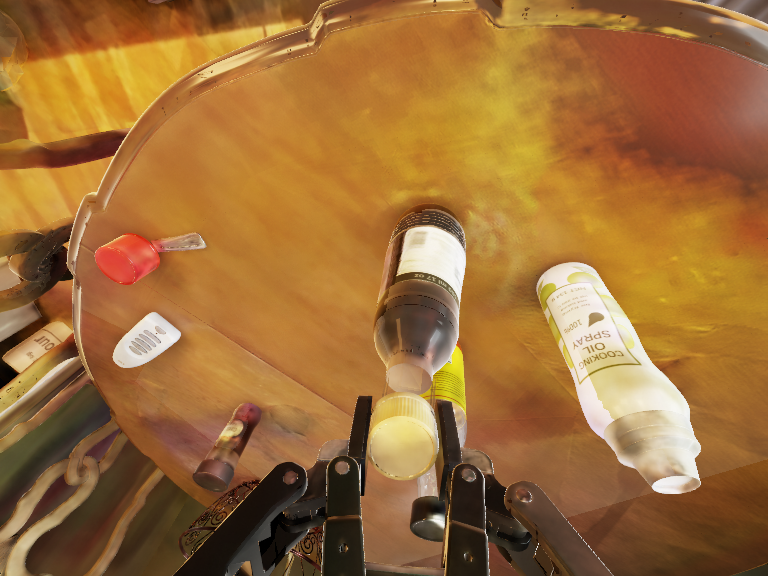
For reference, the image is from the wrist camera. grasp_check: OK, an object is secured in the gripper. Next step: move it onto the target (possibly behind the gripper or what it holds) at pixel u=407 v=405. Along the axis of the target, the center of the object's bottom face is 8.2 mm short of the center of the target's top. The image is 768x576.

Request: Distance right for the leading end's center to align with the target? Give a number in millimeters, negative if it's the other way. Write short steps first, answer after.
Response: Leading end at (402, 422), target at (407, 405)
Gap along the axis ≈ 8.2 mm
Pushed straight on, it lands at (404, 408)
Its miss has a component of 2.6 px left
Scale that way ≈ 1.99 px/mm
Offset = 2.6 / 1.99 = 1.3 mm
=> 1.3
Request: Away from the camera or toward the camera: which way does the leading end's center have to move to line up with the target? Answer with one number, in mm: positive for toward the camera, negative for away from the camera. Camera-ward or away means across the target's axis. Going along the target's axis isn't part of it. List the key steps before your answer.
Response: Leading end at (402, 422), target at (407, 405)
Gap along the axis ≈ 8.2 mm
Pushed straight on, it lands at (404, 408)
Its miss has a component of 4.1 px away from the camera
Scale that way ≈ 1.28 px/mm
Offset = 4.1 / 1.28 = 3.2 mm
=> 3.2
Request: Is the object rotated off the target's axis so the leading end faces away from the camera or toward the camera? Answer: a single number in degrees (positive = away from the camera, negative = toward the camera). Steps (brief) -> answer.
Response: If it were straight, the object would be seen about 54° from end-on
It's seen about 34° from end-on
Its back end leans 54 - 34 = 20° toward the camera, so its leading end points away from the camera
=> 20
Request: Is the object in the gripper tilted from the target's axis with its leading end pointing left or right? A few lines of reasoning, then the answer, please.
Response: Leading end at (402, 422)
20 mm back along its center line: (402, 450)
If it were straight, that would be at (397, 461)
The difference has a component of 3.1 px right
At about 2.3 px/mm, that's 3.1 / 2.3 = 1.3 mm
Its back end leans asin(1.3 / 20) = 4° that way, so its leading end points left
=> left
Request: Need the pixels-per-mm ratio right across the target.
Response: 2.0
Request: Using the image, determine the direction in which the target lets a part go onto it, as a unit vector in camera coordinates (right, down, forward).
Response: [0.16, -0.54, 0.83]
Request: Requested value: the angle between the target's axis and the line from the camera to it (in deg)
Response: 52
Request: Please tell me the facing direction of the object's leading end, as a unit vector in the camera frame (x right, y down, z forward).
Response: [0.06, -0.21, 0.98]
